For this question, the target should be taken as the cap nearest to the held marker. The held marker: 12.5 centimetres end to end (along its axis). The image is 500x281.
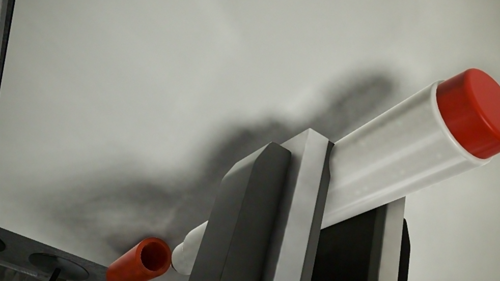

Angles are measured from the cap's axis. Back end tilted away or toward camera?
toward
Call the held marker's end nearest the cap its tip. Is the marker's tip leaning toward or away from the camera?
It's leaning away from the camera.
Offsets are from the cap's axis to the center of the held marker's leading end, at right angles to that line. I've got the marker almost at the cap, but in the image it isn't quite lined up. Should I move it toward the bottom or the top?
top
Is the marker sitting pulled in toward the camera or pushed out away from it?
Pulled in toward the camera, 6 mm.
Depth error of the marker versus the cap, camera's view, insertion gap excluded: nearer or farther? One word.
nearer
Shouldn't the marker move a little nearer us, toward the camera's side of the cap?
No
